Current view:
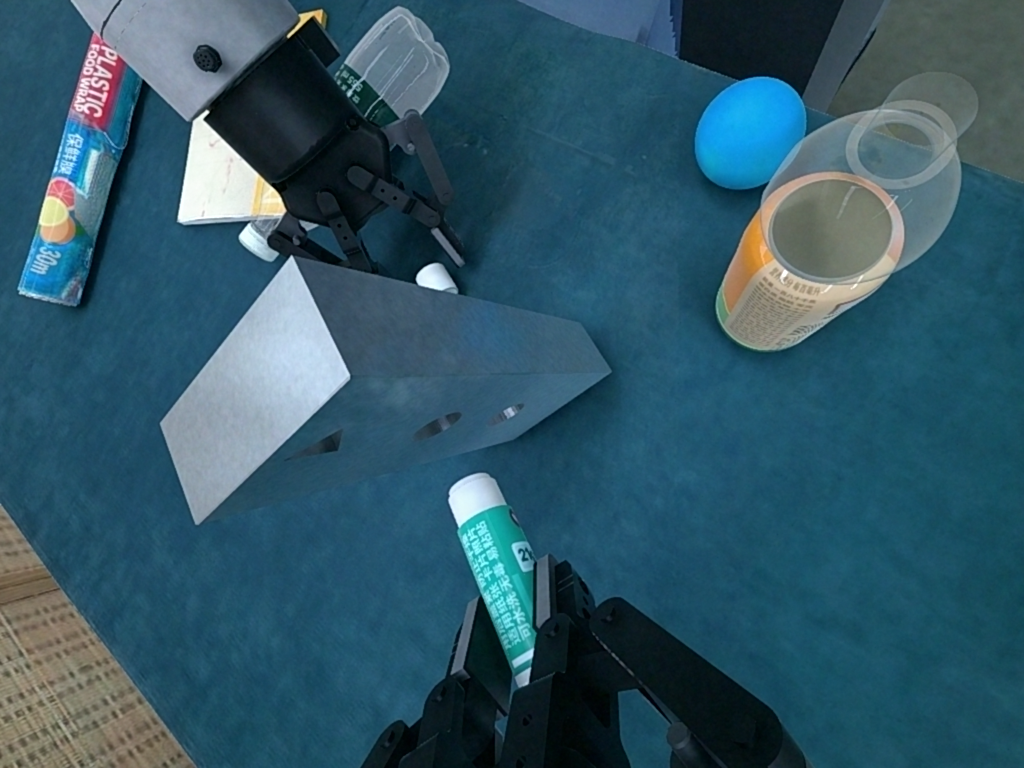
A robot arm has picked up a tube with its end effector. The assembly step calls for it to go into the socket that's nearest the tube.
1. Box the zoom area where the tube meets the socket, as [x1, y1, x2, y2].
[300, 360, 640, 700]
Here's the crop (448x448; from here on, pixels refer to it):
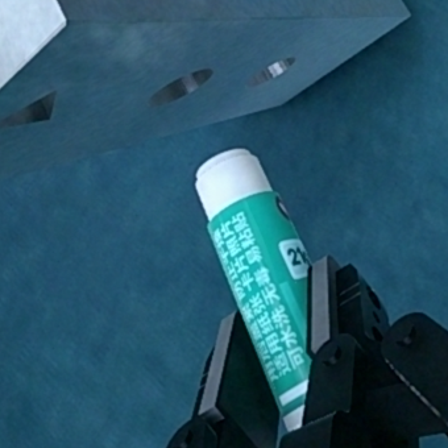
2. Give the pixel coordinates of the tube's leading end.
[223, 164]
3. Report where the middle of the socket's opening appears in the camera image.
[180, 88]
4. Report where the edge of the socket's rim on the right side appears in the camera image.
[213, 71]
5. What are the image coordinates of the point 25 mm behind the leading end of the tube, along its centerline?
[254, 235]
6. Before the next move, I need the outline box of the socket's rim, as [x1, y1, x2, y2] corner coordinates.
[146, 68, 213, 106]
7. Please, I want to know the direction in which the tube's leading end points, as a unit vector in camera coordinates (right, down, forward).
[-0.42, -0.75, 0.52]
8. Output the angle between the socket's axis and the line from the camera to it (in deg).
76
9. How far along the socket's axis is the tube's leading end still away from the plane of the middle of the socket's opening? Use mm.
30 mm
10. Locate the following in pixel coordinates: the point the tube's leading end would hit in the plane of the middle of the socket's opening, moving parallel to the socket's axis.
[182, 85]
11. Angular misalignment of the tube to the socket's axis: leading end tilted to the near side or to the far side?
far side
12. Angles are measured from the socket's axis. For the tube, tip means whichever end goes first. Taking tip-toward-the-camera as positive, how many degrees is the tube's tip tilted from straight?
-16 degrees
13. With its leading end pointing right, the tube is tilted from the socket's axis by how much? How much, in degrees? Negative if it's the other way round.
4
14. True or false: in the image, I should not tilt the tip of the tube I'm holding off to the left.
False
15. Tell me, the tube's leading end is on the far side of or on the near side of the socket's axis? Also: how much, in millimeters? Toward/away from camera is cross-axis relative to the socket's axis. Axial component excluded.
2 mm to the near side
